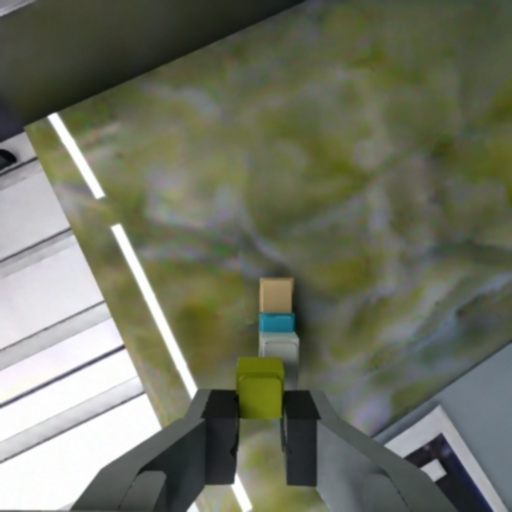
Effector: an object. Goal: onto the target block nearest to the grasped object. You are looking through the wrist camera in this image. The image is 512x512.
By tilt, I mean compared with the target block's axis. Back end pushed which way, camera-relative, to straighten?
Toward the camera.
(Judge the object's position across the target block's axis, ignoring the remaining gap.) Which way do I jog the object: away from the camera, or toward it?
away
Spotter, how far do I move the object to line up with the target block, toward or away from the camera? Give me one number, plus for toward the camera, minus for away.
-1.2 mm
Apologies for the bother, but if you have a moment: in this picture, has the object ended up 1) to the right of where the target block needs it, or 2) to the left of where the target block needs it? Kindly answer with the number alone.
2
